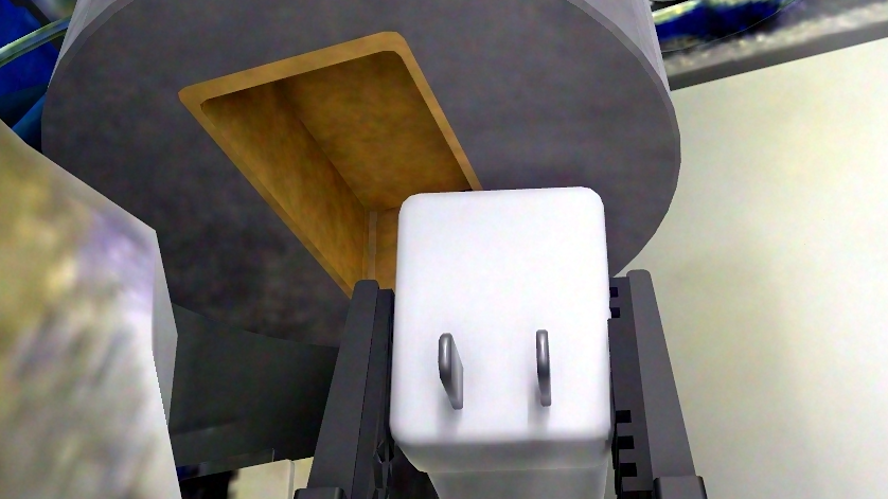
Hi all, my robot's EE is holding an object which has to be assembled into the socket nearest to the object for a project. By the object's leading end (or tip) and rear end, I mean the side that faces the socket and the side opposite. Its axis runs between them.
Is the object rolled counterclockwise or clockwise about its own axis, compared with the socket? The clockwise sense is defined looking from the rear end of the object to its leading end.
Clockwise
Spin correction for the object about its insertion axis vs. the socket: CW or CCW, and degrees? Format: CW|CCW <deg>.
CCW 13
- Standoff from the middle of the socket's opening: 6.3 mm
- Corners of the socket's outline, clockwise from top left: (194, 102), (396, 47), (517, 271), (363, 305)
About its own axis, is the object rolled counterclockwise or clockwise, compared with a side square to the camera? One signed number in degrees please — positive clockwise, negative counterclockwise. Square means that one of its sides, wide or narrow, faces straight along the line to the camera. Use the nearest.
-3
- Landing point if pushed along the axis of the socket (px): (509, 239)
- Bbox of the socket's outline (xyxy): [194, 47, 517, 305]
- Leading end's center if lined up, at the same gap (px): (376, 226)
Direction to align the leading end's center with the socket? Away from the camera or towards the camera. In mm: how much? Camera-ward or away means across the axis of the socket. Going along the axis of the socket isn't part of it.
Towards, 13.7 mm
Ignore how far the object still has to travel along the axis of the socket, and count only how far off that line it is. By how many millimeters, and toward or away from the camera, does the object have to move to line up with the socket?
13.7 mm toward the camera.
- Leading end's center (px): (511, 266)
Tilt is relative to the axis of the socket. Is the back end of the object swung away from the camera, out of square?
Yes
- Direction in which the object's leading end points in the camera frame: [-0.02, -0.89, 0.45]
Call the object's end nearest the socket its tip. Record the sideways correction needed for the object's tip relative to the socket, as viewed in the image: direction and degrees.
Left, 2°
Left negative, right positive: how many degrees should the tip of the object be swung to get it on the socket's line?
-2°
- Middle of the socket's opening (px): (377, 198)
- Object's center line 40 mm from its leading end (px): (515, 480)
